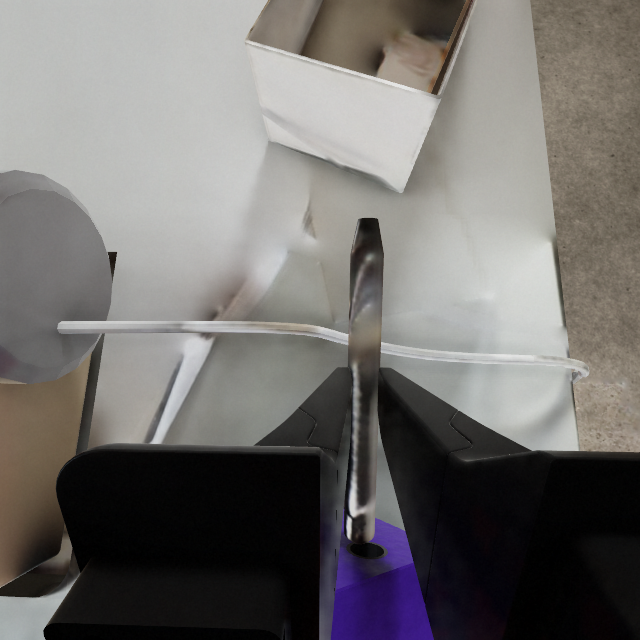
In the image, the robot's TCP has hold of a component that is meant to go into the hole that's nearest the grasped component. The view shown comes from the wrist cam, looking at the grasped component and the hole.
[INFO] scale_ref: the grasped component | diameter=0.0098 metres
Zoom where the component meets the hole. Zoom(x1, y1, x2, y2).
zoom(290, 410, 450, 570)
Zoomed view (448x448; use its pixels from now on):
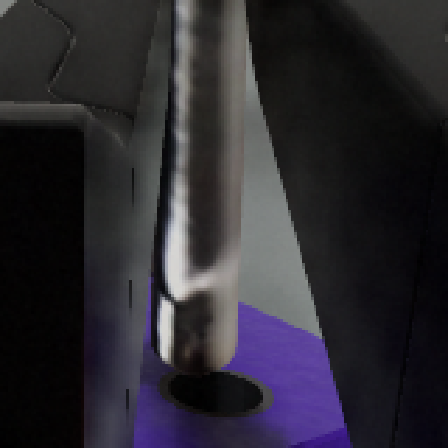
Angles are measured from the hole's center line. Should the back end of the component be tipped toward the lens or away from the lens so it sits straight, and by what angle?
Away from the lens, 17°
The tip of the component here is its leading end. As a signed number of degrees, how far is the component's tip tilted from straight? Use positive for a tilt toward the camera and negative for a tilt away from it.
-17°
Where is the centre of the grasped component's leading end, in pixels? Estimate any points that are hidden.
(192, 357)
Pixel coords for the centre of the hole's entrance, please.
(215, 390)
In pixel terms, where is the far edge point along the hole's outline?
(215, 371)
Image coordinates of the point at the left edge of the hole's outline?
(167, 386)
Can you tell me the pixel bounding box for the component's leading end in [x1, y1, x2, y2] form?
[154, 331, 231, 386]
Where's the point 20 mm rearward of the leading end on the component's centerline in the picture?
(197, 193)
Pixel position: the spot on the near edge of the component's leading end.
(191, 385)
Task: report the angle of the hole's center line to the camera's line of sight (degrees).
69 degrees
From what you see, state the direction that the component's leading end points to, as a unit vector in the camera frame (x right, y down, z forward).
[-0.02, 0.99, 0.10]
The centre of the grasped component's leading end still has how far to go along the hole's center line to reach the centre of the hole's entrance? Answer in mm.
3.0 mm
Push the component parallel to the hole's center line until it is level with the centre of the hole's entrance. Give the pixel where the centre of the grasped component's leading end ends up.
(192, 385)
